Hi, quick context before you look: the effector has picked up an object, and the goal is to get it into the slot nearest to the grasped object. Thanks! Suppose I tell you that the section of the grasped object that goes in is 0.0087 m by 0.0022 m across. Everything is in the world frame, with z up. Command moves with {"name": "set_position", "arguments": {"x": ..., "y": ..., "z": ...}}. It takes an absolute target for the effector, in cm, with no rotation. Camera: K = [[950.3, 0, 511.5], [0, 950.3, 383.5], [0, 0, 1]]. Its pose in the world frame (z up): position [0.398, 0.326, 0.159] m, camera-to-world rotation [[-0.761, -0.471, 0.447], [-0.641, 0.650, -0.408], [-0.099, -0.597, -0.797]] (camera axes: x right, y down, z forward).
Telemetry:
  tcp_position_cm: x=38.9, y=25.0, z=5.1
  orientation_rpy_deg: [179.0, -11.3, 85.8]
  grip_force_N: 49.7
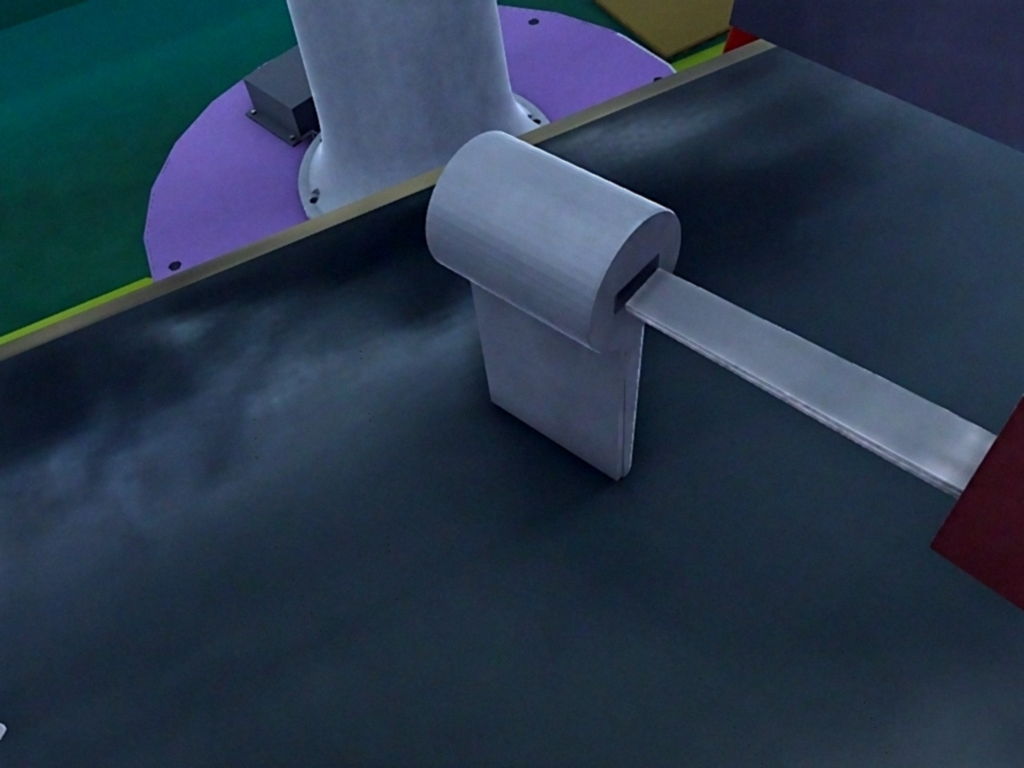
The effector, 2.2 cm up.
{"name": "set_position", "arguments": {"x": 38.9, "y": 25.0, "z": 7.3}}

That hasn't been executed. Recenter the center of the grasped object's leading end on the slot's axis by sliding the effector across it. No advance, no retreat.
{"name": "set_position", "arguments": {"x": 38.9, "y": 24.9, "z": 5.1}}
